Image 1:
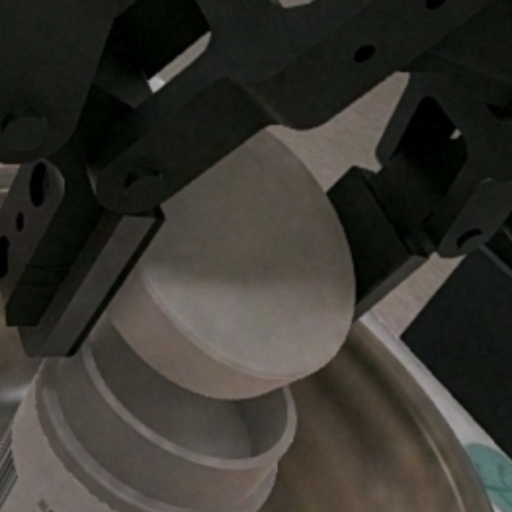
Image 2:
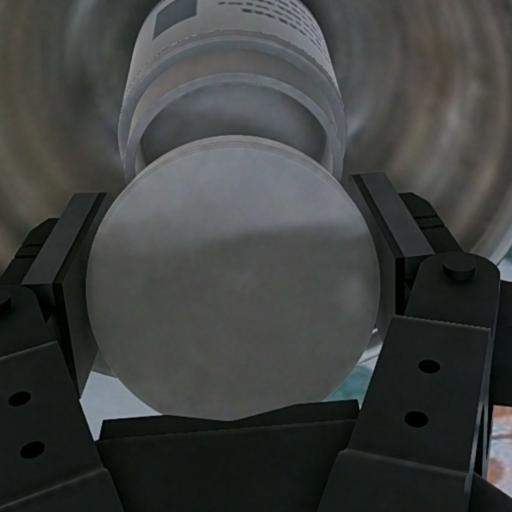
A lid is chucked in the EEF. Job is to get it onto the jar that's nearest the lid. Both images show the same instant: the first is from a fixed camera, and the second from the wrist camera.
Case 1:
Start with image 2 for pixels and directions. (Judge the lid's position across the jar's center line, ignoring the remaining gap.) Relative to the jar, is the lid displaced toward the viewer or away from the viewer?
Away from the viewer

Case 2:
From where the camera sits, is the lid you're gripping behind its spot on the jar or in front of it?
Behind

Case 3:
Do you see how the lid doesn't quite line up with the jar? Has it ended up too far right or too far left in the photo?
It's ended up too far left.

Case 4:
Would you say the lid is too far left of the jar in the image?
Yes

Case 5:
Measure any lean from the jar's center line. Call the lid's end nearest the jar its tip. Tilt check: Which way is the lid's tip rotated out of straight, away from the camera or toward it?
The tip is rotated 25.5° away from the camera.
